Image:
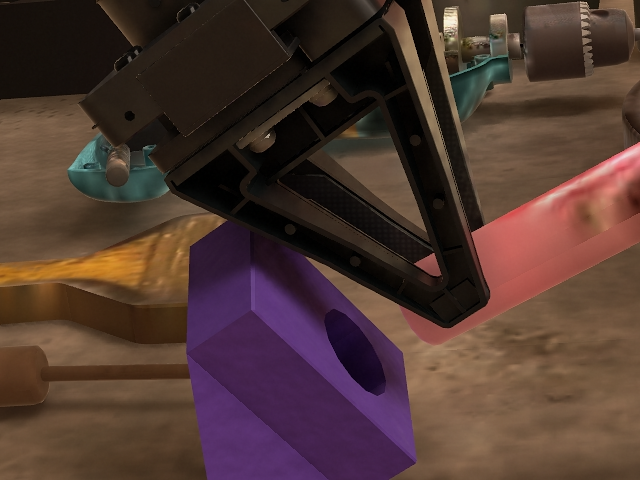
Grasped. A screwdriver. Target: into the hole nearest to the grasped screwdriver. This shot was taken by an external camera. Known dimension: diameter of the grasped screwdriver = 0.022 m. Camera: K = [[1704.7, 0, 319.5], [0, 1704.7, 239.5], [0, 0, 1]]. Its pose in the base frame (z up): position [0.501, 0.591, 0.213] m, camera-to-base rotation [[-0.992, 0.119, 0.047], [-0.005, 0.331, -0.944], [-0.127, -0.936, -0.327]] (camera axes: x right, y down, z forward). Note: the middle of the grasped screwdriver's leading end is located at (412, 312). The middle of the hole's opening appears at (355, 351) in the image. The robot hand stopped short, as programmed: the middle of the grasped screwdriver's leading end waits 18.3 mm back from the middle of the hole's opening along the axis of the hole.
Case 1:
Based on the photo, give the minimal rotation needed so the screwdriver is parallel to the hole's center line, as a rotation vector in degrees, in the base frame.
[1, 4, 1]

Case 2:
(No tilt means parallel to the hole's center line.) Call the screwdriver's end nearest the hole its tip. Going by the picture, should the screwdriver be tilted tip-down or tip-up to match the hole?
tip-down
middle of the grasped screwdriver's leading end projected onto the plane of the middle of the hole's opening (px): (356, 348)
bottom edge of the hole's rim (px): (382, 394)

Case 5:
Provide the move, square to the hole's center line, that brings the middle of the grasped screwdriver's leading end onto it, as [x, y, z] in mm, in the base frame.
[0.3, 2.3, -0.1]

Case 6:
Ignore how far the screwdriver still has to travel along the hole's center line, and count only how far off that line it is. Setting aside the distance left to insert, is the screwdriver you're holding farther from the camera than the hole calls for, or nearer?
Farther

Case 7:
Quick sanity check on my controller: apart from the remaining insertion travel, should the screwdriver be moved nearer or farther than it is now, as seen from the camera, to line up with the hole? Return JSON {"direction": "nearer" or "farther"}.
{"direction": "nearer"}

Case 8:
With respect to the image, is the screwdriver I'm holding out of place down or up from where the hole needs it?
up

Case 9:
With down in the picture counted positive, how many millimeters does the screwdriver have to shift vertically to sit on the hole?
0.7 mm
